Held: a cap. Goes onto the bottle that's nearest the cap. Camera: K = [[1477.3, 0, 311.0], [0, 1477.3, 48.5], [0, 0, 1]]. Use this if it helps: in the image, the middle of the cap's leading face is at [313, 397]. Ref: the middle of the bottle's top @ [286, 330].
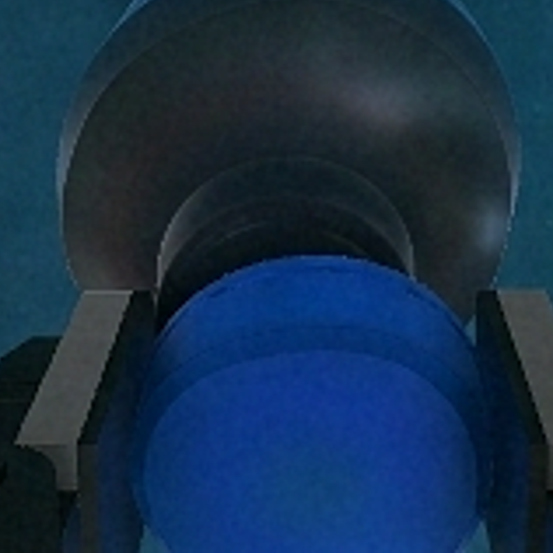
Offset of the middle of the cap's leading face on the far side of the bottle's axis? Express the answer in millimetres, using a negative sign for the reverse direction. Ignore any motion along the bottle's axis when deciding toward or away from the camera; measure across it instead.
5.0
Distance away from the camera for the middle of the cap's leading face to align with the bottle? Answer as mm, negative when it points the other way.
-5.0
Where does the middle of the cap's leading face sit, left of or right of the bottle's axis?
right
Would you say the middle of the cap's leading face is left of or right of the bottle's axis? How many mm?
2.5 mm right
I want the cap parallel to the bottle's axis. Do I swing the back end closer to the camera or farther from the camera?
closer
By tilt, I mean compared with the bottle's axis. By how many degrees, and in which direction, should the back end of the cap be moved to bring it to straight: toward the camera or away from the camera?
4°, toward the camera
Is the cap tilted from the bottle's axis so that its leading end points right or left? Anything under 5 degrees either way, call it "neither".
neither
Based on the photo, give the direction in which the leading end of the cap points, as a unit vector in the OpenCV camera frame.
[-0.01, -0.31, 0.95]
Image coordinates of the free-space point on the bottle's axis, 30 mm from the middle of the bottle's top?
[288, 484]
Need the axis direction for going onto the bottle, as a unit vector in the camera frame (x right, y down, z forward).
[-0.02, -0.25, 0.97]
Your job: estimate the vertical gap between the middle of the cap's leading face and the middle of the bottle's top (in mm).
5.2
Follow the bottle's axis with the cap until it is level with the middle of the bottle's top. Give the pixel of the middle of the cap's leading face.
[312, 373]
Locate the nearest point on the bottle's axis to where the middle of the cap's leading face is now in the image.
[287, 353]
